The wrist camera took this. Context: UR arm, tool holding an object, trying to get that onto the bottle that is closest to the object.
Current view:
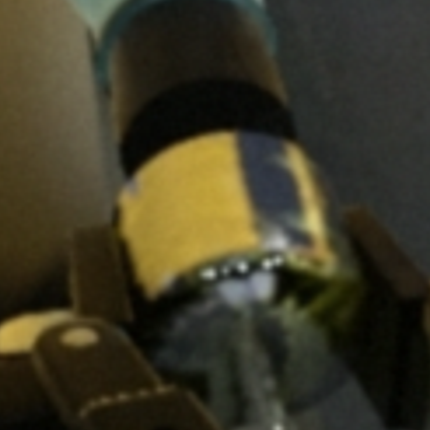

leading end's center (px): (224, 223)
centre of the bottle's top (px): (209, 149)
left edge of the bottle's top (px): (121, 169)
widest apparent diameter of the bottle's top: 179 px
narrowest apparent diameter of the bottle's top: 133 px
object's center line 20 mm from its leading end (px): (241, 308)
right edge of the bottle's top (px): (297, 129)
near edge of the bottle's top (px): (192, 79)
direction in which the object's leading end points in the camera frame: [0.02, -0.61, 0.79]
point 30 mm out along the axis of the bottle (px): (235, 268)
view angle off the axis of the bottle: 42 degrees
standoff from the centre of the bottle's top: 21.3 mm
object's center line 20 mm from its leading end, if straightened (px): (243, 313)
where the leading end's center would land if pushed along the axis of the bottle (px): (205, 142)

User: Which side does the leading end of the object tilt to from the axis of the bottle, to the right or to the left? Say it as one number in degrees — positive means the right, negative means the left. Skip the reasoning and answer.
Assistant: 0

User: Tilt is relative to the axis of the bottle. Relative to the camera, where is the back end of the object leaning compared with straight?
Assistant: Toward the camera

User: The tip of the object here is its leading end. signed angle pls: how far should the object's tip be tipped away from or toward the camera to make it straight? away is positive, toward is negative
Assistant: -4°
